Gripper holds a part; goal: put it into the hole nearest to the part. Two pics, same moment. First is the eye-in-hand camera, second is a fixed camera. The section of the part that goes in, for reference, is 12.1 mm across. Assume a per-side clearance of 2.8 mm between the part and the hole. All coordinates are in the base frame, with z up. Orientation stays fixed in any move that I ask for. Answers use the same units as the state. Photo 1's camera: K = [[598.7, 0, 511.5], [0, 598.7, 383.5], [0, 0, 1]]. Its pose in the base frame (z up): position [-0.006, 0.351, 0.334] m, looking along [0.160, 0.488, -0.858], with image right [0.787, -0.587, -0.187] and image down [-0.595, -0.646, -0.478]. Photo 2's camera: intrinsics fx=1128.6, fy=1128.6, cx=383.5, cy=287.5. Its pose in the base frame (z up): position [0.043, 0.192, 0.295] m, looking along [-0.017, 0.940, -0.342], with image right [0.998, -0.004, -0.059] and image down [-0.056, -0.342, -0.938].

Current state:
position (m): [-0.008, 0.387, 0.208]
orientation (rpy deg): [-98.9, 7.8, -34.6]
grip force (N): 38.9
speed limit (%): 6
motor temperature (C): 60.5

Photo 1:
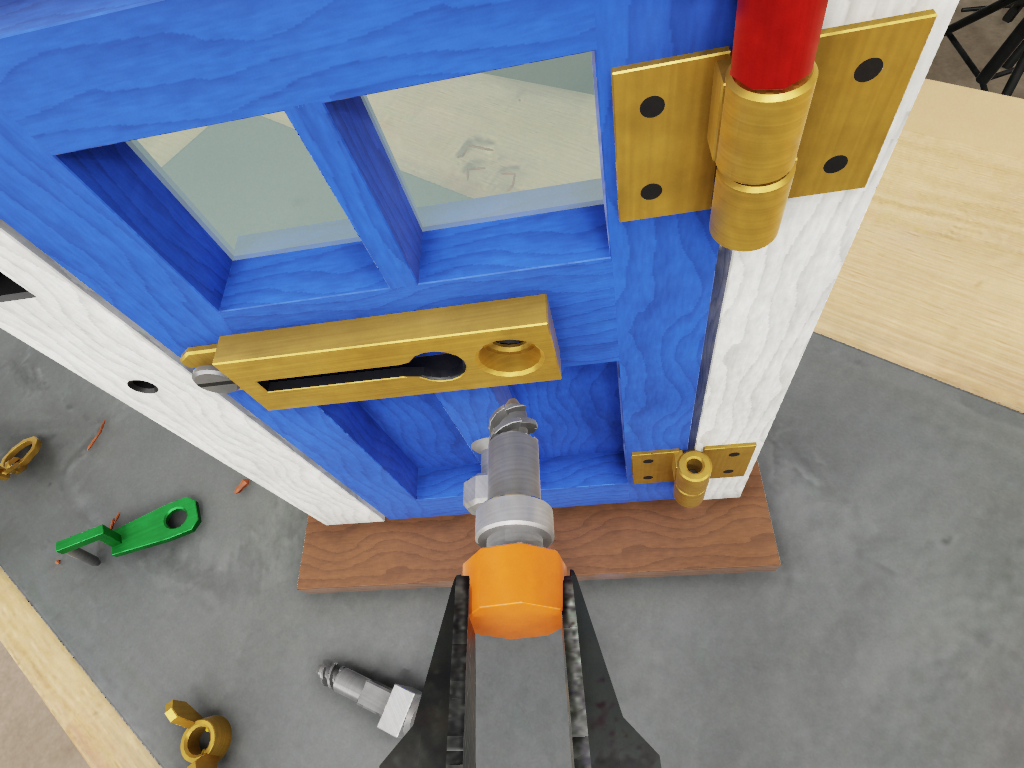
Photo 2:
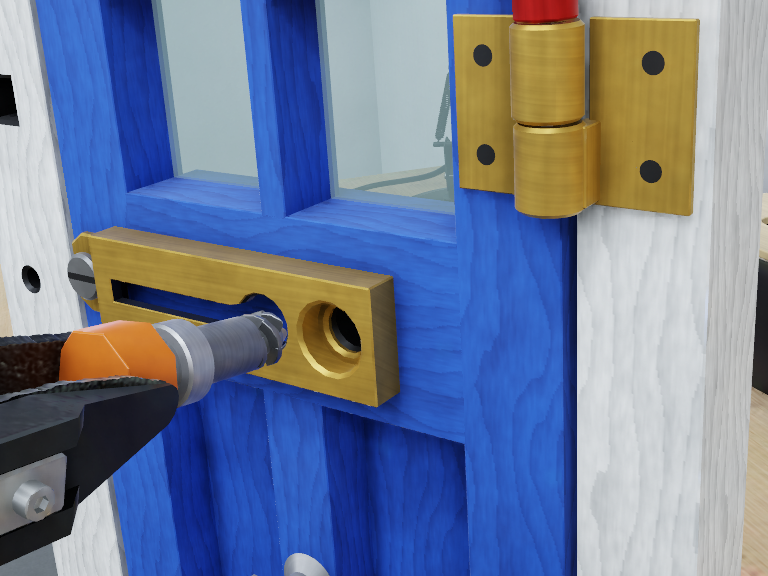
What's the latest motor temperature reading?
60.5 C
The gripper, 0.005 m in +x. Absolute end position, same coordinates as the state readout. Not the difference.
[-0.003, 0.387, 0.208]
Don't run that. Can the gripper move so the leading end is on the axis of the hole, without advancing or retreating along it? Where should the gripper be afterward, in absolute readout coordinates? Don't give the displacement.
[-0.010, 0.388, 0.199]
